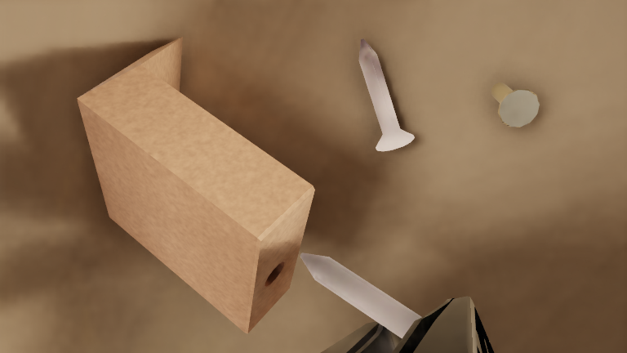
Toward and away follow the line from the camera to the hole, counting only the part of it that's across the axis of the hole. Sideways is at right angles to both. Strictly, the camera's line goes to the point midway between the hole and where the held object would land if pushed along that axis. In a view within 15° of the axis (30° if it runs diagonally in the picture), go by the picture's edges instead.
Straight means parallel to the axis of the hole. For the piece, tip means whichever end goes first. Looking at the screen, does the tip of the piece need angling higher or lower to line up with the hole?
Higher

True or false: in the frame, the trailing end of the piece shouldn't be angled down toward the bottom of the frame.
False

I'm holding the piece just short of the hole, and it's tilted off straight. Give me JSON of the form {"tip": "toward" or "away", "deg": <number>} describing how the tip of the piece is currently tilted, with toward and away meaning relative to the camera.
{"tip": "away", "deg": 4}

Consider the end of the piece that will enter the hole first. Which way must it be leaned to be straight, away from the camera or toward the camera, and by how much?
Toward the camera, 4°

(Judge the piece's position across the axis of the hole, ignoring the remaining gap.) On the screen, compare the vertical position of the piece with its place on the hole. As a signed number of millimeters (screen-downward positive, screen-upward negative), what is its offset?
-5.1 mm

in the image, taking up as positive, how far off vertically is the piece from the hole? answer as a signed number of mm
+5.1 mm

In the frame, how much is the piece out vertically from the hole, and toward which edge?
5.1 mm, toward the top edge

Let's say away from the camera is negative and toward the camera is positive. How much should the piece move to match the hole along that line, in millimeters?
-3.0 mm

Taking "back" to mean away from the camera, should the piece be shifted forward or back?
back

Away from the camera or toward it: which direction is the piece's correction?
Away from the camera.
